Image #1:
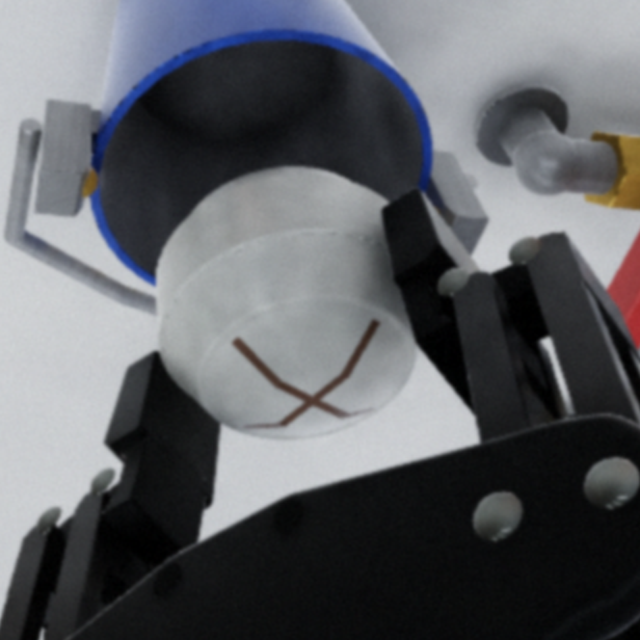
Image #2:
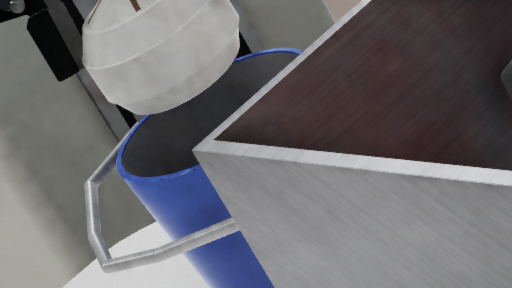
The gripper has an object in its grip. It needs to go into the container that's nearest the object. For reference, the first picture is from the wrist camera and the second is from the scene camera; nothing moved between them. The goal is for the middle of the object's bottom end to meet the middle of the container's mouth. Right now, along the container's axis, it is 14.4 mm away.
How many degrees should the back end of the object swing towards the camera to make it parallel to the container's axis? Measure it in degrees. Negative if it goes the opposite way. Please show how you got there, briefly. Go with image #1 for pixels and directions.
If it were straight, the object would be seen about 43° from end-on
It's seen about 44° from end-on
Its back end leans 44 - 43 = 1° further from the camera, so its leading end points nearer to the camera
Answer: 1

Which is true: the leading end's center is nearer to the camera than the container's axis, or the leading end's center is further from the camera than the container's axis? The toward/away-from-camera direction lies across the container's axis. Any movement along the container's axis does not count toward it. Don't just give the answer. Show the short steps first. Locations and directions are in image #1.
Image #1: leading end at [279, 243], container at [264, 183]
Image #2: leading end at [186, 77], container at [213, 112]
Let g be the gap along the axis, d the offset away from image #1's camera, and s the offset to the right in image #1
s ≈ 0.0 mm
In image #1 it looks 11.1 mm out along the axis: 0.63 g + 0.78 d = 11.1
In image #2 it looks 12.6 mm out along the axis: 0.93 g - 0.28 d - 0.23 s = 12.6
Solving: g = 14.3 mm, d = 2.6 mm
Answer: Further
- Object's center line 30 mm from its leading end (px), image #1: [308, 379]
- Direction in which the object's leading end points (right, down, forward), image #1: [-0.12, -0.59, 0.80]
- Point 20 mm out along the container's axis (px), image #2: [180, 56]
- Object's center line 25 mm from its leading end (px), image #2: [140, 8]
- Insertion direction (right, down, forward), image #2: [0.47, 0.80, 0.39]
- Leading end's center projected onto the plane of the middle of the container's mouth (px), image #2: [209, 117]
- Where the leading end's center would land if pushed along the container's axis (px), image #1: [267, 194]
